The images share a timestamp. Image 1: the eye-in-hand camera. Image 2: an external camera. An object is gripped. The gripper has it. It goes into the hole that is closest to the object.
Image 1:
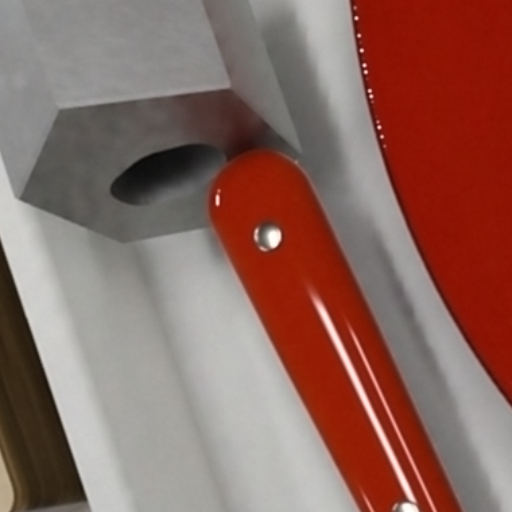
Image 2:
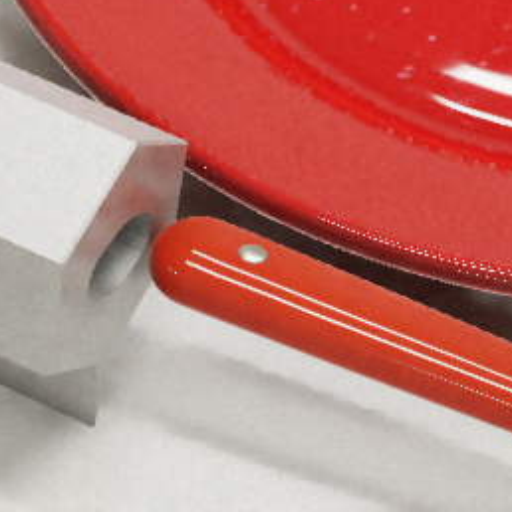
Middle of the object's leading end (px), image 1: (240, 159)
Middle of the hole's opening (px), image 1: (169, 176)
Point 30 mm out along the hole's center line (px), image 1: (225, 341)
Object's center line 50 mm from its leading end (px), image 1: (366, 420)
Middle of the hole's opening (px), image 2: (120, 257)
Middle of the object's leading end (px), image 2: (153, 243)
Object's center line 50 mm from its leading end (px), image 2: (431, 354)
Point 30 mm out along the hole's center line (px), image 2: (283, 330)
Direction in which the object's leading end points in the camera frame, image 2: [-0.93, -0.36, 0.12]
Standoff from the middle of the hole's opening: 0.4 mm
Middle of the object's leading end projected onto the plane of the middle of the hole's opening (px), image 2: (151, 242)
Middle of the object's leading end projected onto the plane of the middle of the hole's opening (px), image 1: (239, 157)
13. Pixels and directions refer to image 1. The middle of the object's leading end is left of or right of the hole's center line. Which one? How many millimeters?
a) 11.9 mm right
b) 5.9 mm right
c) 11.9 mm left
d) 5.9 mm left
a
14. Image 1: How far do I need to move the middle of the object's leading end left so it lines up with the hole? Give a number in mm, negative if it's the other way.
+11.9
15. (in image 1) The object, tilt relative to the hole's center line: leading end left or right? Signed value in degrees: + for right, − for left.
-6
